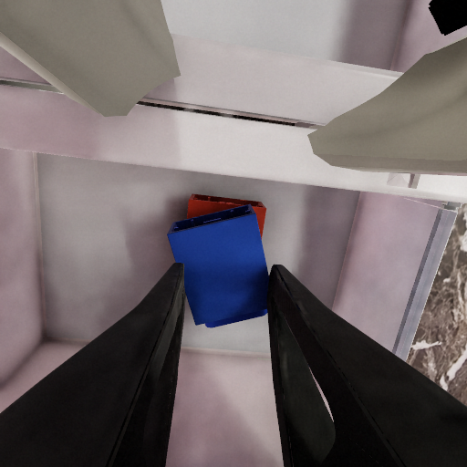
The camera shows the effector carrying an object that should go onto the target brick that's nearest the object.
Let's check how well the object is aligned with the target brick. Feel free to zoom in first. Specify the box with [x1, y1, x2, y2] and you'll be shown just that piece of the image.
[140, 180, 330, 370]
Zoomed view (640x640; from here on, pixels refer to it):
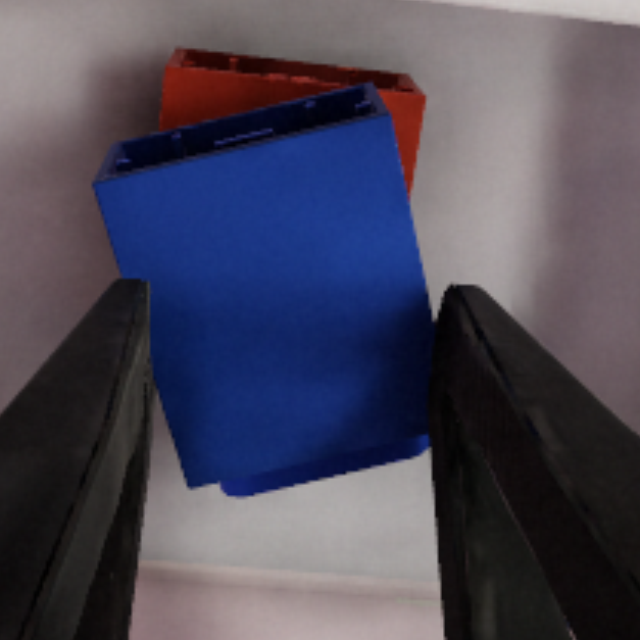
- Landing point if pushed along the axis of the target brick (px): (279, 252)
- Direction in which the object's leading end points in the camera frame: [-0.06, -0.30, 0.95]
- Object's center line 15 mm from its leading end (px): (283, 309)
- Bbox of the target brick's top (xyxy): [137, 63, 429, 382]
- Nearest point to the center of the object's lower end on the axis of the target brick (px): (279, 236)
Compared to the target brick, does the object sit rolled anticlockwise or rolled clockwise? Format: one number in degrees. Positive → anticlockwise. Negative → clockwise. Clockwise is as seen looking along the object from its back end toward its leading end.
+20
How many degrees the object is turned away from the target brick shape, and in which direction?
20° counterclockwise
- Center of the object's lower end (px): (279, 257)
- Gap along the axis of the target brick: 1.7 mm
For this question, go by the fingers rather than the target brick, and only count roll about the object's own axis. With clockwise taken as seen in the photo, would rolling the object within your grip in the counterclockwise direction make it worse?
Yes
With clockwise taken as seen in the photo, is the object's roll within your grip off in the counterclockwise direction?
Yes
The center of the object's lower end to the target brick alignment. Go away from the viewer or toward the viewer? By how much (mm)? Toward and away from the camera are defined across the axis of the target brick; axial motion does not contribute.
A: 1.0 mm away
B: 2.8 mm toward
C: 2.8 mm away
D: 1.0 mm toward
B
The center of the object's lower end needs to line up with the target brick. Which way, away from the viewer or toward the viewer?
Toward
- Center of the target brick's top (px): (279, 231)
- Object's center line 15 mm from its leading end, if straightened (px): (281, 305)
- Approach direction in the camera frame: [-0.05, -0.28, 0.96]
